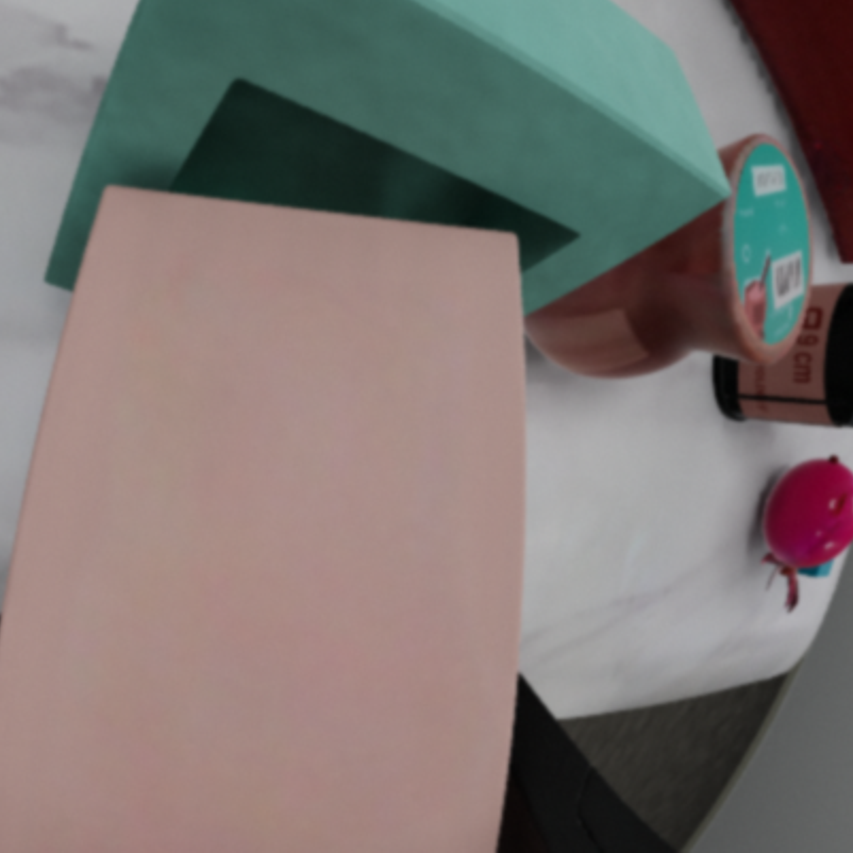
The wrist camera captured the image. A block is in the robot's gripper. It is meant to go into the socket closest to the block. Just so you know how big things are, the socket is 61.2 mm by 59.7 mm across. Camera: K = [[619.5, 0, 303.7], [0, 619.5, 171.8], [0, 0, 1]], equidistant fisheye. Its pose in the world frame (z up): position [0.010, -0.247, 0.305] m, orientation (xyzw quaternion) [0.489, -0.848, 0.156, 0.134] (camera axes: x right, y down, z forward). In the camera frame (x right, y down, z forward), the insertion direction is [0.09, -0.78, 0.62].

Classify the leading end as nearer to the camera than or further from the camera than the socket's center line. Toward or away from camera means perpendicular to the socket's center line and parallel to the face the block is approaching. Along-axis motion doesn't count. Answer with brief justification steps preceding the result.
Leading end at (302, 292), socket at (333, 258)
Gap along the axis ≈ 3.1 mm
Pushed straight in, it lands at (304, 277)
Its miss has a component of 21.5 px further from the camera
Scale that way ≈ 2.8 px/mm
Offset = 21.5 / 2.8 = 7.7 mm
Answer: further
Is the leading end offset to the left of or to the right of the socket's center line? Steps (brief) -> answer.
Leading end at (302, 292), socket at (333, 258)
Gap along the axis ≈ 3.1 mm
Pushed straight in, it lands at (304, 277)
Its miss has a component of 26.9 px to the left
Scale that way ≈ 5.71 px/mm
Offset = 26.9 / 5.71 = 4.7 mm
Answer: left
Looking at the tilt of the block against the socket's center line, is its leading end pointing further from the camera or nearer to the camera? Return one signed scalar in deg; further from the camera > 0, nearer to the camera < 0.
-3
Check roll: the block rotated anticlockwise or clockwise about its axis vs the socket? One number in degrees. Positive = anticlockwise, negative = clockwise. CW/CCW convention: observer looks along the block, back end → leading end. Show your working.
Across its leading end, its midline runs from (139, 270) to (466, 308)
Matched to the socket, that would run from (141, 240) to (436, 330)
So it's rolled about 24° anticlockwise
Answer: 24
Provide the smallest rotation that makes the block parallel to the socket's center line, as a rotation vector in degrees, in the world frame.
[2, 2, -1]
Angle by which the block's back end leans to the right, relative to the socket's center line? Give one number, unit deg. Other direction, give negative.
0
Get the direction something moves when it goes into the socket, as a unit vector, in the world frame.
[0.59, -0.69, -0.43]
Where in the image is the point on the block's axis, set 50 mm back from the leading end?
(269, 579)
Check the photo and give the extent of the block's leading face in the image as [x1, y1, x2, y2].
[104, 181, 522, 357]
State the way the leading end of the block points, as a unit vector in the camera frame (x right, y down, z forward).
[0.10, -0.81, 0.57]
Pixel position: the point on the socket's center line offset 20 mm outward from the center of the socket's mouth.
(323, 368)
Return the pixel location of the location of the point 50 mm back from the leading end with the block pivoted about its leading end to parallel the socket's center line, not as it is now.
(270, 580)
